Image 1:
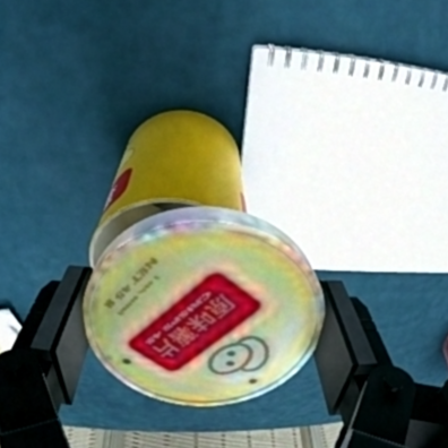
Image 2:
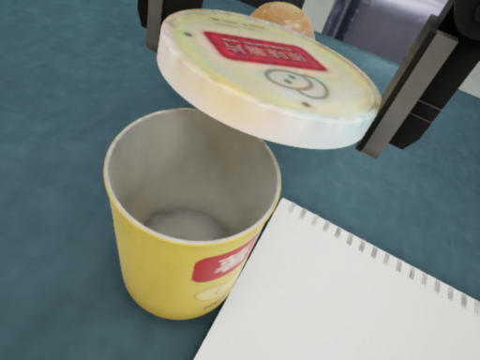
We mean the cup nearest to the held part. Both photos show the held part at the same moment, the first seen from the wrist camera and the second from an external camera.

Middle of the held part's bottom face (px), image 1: [203, 312]
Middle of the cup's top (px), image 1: [171, 268]
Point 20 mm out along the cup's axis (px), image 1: [168, 307]
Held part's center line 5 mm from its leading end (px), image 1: [204, 323]
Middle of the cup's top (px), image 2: [197, 165]
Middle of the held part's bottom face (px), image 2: [267, 81]
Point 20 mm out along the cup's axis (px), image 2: [203, 127]
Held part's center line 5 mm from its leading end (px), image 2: [272, 67]
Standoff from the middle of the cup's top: 35.8 mm
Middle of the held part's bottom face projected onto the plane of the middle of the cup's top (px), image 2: [244, 154]
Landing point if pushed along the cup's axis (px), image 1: [203, 237]
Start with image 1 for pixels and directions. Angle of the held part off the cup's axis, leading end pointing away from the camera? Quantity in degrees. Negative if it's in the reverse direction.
12
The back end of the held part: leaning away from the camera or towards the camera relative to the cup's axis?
Towards
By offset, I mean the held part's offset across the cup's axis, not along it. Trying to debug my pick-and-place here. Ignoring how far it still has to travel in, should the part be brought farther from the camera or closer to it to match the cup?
Farther
